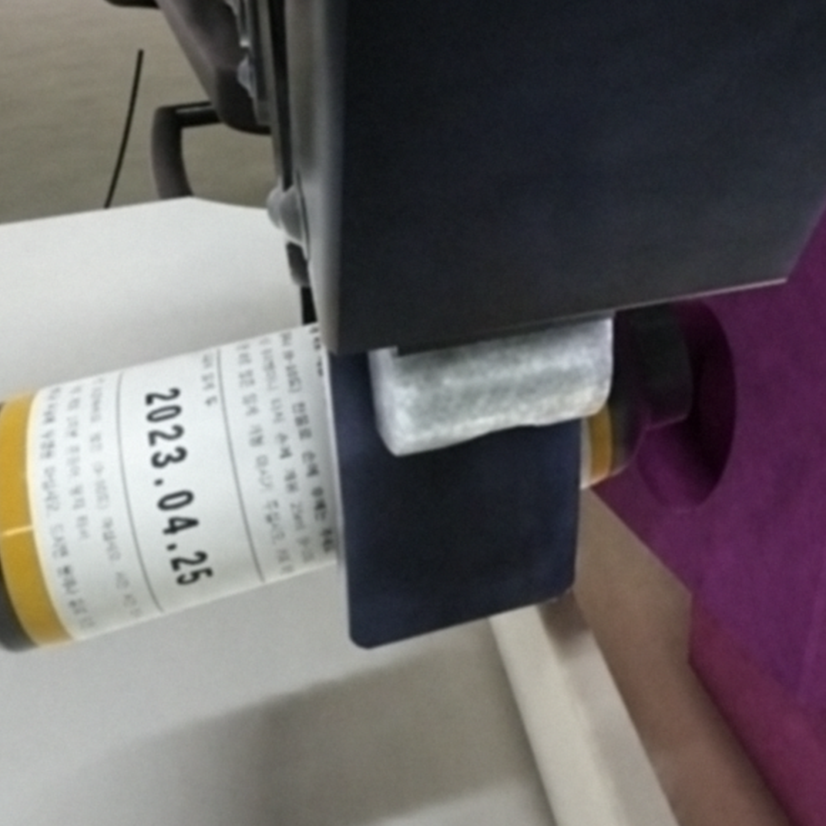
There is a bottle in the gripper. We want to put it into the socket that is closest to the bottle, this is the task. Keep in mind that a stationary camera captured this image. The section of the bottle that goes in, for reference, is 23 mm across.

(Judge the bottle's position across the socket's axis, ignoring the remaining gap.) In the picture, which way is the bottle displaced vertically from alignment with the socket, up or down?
Up
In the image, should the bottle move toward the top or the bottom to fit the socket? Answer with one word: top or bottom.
bottom
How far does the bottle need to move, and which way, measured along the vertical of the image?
5.7 mm toward the bottom
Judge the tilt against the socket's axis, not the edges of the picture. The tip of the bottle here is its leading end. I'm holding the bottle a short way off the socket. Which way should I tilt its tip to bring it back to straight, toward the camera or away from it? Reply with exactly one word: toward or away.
away
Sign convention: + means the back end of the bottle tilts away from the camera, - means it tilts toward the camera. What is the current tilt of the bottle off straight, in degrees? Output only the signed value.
+9
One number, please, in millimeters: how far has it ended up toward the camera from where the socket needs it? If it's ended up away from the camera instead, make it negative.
+4.7 mm
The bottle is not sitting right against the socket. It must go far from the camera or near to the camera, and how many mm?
Far from the camera, by 4.7 mm.
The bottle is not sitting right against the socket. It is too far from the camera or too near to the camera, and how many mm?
Too near to the camera, by 4.7 mm.
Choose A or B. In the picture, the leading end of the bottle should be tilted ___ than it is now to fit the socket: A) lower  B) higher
A
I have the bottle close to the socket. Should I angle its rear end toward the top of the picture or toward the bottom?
Top
